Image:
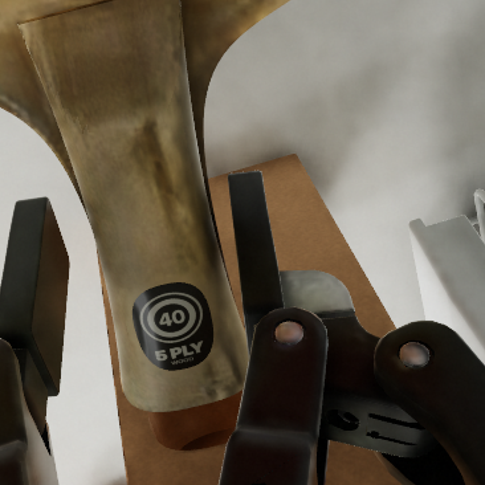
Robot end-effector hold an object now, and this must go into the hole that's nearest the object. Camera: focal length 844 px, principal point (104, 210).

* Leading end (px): (187, 370)
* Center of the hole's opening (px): (214, 403)
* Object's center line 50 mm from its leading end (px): (155, 216)
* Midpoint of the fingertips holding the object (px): (144, 212)
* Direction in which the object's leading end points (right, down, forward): [0.20, 0.77, 0.60]
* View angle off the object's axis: 41 deg
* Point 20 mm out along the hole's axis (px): (196, 347)
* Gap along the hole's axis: 13 mm
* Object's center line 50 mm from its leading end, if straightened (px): (134, 210)
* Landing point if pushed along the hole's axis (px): (199, 407)
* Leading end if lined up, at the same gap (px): (202, 366)
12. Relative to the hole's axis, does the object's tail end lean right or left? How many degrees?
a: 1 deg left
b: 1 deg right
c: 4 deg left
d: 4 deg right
d
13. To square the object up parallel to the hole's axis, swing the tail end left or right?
Left
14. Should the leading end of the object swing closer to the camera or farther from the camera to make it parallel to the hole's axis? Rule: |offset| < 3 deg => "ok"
Closer
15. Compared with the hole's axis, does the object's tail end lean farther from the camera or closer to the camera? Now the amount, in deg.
Closer, 5 deg
